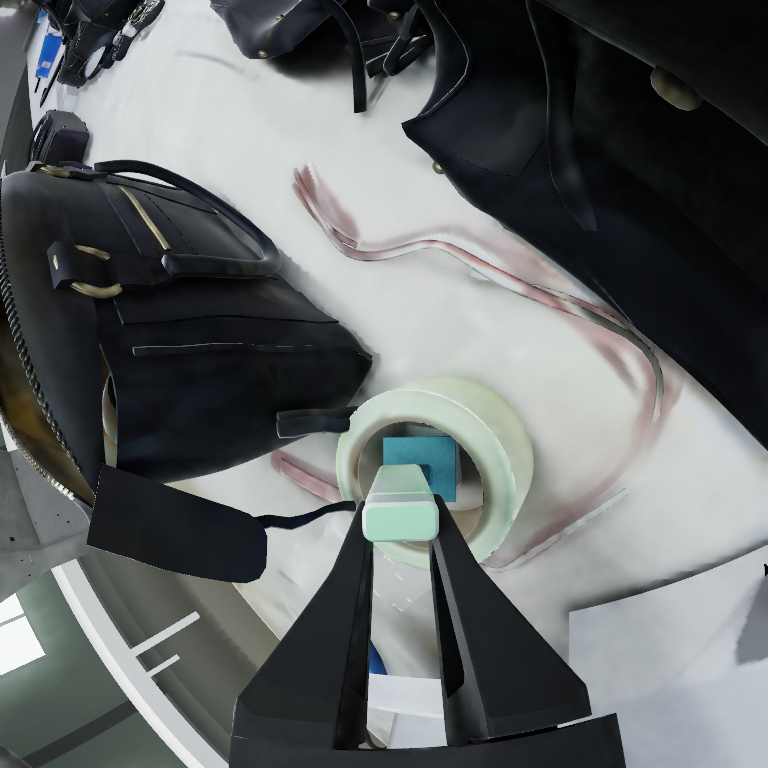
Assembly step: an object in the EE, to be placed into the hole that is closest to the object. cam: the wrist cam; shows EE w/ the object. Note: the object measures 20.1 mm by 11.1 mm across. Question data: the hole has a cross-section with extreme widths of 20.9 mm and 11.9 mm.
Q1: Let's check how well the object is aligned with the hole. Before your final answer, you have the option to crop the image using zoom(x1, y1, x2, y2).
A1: zoom(350, 430, 450, 530)
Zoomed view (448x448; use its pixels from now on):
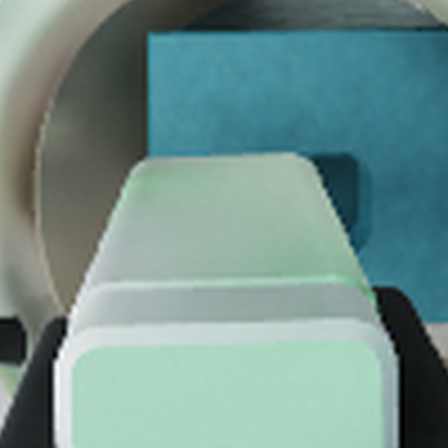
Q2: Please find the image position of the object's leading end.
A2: (223, 206)
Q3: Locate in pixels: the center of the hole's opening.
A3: (283, 205)
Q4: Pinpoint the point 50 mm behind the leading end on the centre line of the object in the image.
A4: (224, 295)
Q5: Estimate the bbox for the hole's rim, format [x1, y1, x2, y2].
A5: [194, 153, 373, 256]
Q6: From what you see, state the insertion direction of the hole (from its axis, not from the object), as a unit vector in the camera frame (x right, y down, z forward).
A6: [0.05, 0.16, 0.99]
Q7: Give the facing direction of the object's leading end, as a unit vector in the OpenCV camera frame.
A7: [0.04, 0.09, 0.99]
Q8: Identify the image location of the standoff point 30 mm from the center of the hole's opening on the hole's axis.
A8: (291, 226)
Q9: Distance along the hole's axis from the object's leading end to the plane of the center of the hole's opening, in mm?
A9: Hard to tell from nearly end-on: about 17 to 39 mm. A look from the side would help.
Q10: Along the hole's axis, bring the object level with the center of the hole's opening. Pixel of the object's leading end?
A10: (224, 193)
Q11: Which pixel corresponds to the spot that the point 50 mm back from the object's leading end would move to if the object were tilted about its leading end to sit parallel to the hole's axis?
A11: (217, 253)
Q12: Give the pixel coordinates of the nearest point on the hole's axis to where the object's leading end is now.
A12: (288, 219)
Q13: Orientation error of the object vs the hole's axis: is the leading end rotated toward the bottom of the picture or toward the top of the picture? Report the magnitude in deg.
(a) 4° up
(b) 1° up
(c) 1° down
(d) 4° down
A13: a
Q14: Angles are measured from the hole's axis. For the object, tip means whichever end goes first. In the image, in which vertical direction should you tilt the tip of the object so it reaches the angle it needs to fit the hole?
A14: Down
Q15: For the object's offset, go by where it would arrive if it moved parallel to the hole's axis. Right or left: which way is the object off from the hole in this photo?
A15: It's off to the left.
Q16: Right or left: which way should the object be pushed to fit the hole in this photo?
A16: It should be pushed to the right.
